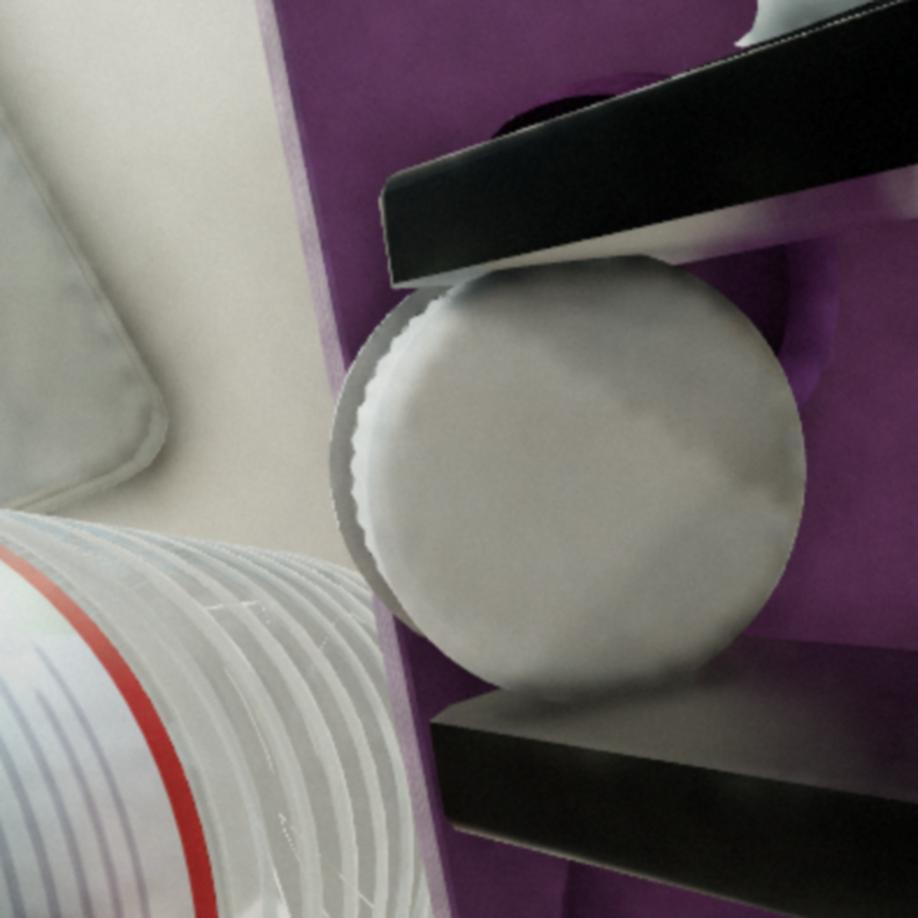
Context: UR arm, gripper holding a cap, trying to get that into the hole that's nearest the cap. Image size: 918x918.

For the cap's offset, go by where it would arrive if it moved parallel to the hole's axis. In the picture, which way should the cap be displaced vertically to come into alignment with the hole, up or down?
Up

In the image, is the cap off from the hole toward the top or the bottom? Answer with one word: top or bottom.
bottom

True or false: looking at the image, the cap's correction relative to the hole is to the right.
True

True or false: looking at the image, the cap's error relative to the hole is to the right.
False

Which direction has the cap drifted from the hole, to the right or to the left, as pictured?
It has drifted to the left.
